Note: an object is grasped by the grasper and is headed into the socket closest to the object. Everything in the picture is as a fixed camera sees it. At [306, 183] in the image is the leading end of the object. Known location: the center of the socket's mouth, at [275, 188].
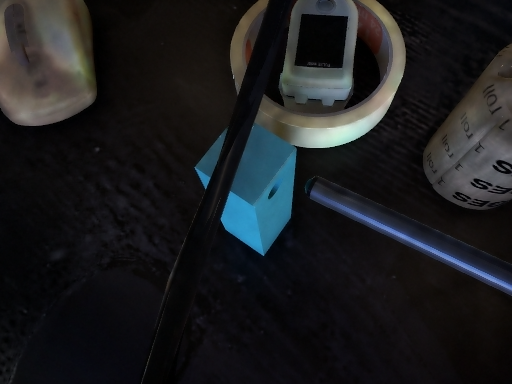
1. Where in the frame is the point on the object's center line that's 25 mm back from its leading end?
[372, 214]

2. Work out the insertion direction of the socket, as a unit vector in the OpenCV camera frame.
[-0.81, -0.53, 0.24]

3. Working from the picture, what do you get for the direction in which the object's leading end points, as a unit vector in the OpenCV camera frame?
[-0.84, -0.42, 0.35]

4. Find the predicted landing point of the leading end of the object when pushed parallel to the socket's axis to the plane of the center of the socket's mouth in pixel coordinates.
[287, 171]

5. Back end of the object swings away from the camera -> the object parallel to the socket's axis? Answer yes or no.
yes

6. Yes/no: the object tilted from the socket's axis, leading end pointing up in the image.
no

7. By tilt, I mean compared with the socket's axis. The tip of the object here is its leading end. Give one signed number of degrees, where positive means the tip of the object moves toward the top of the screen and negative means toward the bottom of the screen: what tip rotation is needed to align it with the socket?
7

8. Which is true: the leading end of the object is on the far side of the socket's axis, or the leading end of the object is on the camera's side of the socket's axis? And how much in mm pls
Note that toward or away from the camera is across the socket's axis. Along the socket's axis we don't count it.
2.1 mm to the far side

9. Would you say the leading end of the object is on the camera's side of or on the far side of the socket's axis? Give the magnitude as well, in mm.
2.1 mm to the far side
